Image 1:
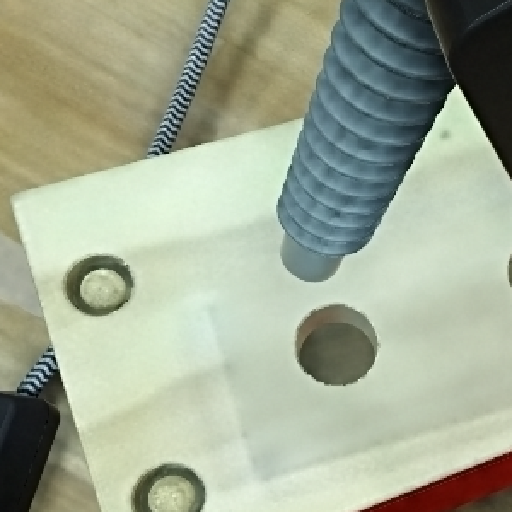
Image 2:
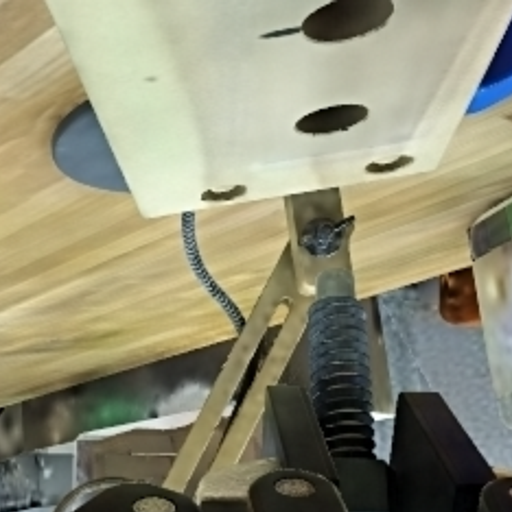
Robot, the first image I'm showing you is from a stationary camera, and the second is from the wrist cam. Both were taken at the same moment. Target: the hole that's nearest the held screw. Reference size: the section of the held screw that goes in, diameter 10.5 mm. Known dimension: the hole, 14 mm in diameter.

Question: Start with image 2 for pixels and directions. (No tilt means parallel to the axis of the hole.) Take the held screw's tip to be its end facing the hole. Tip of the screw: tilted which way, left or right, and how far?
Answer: 4.6° to the right
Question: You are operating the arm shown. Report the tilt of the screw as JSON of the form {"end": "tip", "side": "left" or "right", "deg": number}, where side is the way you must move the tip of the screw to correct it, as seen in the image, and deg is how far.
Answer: {"end": "tip", "side": "left", "deg": 4.6}
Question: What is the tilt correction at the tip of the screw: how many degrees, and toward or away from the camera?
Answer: 20.9° toward the camera
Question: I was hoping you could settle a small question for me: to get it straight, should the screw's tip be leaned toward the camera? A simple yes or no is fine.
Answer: Yes
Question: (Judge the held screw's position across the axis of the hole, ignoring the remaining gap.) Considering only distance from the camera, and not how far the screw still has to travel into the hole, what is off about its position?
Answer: It is too far from the camera
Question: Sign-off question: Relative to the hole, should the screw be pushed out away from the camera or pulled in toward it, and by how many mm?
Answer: In toward the camera, 2 mm
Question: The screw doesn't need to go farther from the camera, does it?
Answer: No, it doesn't.
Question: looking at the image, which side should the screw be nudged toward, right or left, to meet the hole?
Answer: right
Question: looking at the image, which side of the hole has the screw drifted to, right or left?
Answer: left
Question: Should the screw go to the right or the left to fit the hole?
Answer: It should go to the right.
